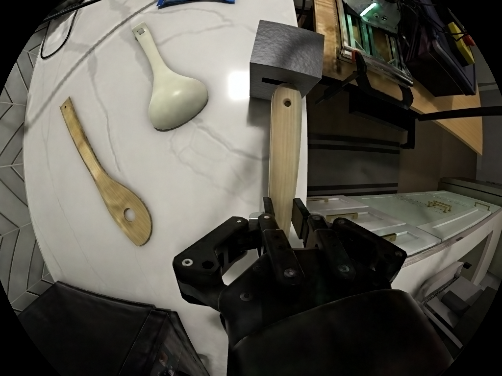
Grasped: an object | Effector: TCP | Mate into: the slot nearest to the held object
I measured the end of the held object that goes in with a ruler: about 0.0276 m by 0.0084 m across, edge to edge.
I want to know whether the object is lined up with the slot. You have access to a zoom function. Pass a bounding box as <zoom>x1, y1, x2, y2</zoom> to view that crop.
<zoom>210, 40, 360, 190</zoom>
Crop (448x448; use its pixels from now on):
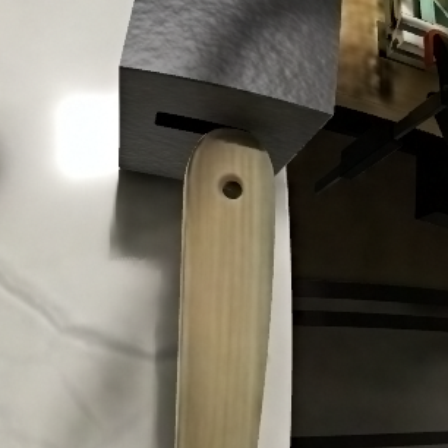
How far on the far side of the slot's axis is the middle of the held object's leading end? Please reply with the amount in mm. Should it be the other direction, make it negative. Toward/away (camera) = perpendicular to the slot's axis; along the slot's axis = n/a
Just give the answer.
-6.1
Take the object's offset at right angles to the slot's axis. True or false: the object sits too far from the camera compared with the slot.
False
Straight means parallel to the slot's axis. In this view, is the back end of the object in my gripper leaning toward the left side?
No
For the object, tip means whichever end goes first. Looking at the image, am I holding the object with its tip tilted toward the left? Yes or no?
Yes
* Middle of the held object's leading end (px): (231, 131)
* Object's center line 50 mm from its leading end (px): (224, 285)
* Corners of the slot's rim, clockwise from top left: (155, 110), (252, 131), (244, 144), (153, 124)
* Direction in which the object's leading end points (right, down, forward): [0.07, -0.98, -0.16]
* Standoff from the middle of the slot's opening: 2.5 mm
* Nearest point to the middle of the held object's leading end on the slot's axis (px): (201, 133)
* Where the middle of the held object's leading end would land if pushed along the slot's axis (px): (232, 124)
